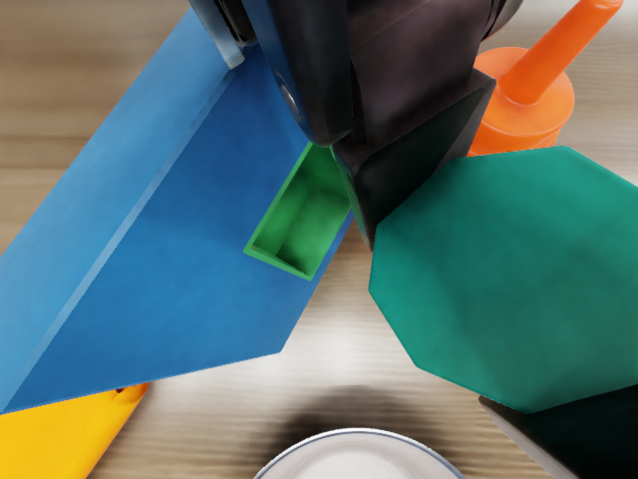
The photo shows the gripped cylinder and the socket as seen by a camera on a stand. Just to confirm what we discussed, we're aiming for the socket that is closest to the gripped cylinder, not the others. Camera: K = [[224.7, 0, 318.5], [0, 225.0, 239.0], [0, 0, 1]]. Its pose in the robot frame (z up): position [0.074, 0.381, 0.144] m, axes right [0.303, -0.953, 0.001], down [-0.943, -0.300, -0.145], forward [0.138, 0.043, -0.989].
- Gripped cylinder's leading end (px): (403, 258)
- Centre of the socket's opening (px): (315, 218)
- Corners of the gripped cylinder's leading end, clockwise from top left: (377, 209), (425, 235), (418, 288), (365, 298)
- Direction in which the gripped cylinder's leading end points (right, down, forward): [-0.77, -0.09, 0.63]
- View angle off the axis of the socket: 59.0 degrees
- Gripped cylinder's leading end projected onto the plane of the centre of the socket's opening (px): (310, 218)
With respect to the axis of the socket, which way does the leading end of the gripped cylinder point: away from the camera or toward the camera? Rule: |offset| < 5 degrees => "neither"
Away
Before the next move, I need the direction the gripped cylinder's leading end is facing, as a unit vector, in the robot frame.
[-0.06, 0.79, -0.61]
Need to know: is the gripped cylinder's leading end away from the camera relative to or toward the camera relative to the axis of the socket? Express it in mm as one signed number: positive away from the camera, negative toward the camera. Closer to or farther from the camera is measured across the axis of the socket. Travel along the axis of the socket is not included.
-2.7
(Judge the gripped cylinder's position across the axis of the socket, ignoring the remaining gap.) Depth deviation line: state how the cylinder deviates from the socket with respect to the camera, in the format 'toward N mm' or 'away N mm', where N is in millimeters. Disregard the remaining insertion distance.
toward 2.7 mm
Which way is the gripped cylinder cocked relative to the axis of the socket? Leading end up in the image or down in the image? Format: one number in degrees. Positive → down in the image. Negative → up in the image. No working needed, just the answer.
15.6
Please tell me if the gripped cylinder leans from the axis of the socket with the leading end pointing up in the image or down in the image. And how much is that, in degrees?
Down, 15.6 degrees
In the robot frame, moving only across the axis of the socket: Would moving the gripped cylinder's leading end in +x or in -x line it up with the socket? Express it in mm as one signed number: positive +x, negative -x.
1.2
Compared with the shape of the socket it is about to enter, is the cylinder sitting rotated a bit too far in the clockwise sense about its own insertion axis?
No
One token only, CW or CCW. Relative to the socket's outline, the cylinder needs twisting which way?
CW
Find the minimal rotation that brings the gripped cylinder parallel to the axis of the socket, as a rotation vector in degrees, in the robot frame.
[13, -8, -12]
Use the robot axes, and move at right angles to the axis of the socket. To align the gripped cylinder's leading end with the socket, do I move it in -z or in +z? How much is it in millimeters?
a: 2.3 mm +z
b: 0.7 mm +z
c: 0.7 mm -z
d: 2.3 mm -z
d
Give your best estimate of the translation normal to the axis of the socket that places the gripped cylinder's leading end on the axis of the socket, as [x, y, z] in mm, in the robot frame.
[1.2, -1.3, -2.3]
